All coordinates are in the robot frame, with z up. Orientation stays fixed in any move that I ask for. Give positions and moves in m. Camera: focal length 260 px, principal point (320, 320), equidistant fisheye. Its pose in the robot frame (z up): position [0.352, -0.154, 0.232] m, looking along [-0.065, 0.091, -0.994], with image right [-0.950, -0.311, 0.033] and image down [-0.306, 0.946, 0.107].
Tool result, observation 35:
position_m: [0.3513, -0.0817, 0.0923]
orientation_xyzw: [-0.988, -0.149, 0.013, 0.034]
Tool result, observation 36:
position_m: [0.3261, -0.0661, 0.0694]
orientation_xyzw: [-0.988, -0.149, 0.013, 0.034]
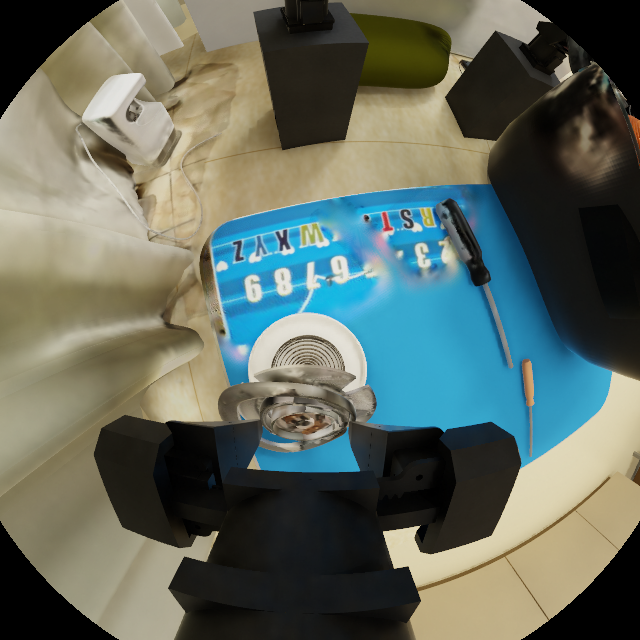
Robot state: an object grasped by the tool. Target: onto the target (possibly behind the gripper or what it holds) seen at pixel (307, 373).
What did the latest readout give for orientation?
[-0.988, -0.149, 0.013, 0.034]
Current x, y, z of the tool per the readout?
[0.3261, -0.0661, 0.0694]
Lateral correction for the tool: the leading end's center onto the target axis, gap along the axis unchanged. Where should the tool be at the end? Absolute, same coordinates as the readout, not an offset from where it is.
[0.3285, -0.0757, 0.0694]
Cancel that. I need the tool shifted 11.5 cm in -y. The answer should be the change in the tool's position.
[0.0000, -0.1150, 0.0000]
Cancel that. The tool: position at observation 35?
[0.3513, -0.0817, 0.0923]
